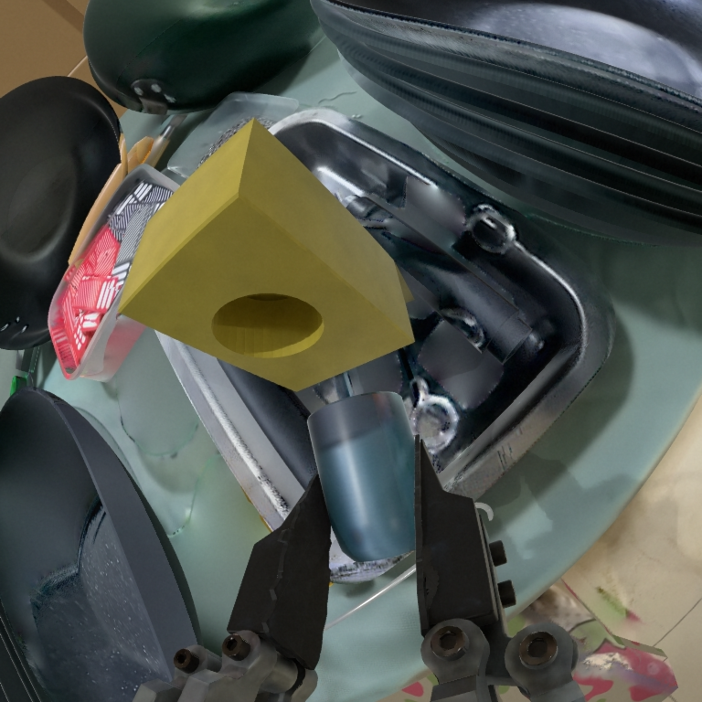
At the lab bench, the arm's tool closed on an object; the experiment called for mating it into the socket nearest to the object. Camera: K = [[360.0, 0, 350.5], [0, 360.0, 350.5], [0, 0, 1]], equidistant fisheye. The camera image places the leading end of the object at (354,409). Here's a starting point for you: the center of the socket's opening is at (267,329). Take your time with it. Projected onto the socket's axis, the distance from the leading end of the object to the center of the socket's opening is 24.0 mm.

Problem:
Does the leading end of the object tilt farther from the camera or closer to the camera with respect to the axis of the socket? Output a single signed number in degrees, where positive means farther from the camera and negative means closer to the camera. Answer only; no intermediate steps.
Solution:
-5
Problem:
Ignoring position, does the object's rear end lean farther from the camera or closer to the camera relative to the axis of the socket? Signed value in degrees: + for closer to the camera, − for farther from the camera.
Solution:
-5
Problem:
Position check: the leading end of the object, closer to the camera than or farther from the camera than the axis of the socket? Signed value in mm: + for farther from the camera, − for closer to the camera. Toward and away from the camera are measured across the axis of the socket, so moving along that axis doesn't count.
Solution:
+11
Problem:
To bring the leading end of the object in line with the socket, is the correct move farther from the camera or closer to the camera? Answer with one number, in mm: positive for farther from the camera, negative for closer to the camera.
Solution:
-11
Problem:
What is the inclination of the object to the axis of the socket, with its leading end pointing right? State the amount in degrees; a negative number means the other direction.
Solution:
-7
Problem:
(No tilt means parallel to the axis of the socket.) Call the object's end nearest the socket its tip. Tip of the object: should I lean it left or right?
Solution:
Right.
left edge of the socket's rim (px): (213,334)
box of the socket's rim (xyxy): [211, 293, 323, 357]
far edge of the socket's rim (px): (274,357)
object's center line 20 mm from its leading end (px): (371,472)
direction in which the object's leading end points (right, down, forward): [-0.24, -0.88, 0.41]
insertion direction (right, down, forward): [-0.12, -0.86, 0.50]
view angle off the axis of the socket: 56°
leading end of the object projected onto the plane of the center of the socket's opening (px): (345,343)
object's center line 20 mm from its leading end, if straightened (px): (363,472)
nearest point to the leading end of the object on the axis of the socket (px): (268,401)
